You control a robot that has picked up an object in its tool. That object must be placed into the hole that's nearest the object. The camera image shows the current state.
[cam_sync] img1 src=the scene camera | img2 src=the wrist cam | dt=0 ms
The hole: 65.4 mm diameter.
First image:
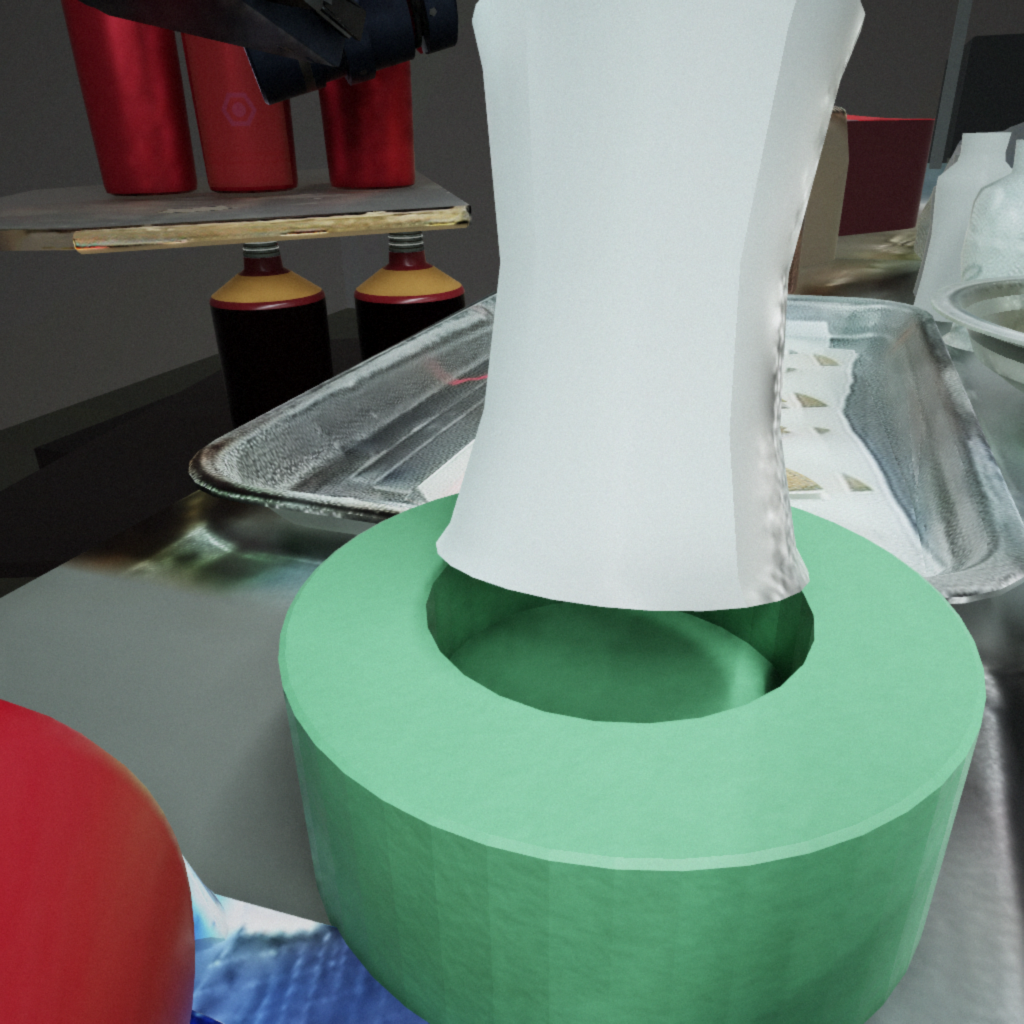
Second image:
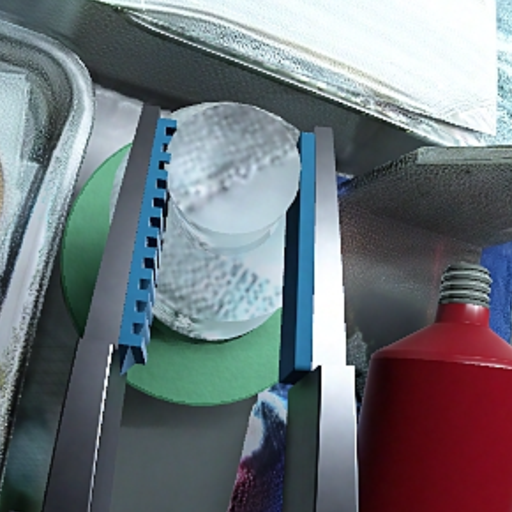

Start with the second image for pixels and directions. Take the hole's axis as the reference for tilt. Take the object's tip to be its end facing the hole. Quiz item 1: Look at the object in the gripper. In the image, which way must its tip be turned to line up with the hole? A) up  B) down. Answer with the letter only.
A

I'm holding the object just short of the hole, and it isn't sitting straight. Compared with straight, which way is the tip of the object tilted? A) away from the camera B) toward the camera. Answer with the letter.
A

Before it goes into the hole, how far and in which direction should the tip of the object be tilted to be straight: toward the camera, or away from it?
11° toward the camera

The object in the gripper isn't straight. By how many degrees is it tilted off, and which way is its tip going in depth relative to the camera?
11°, tip away from the camera
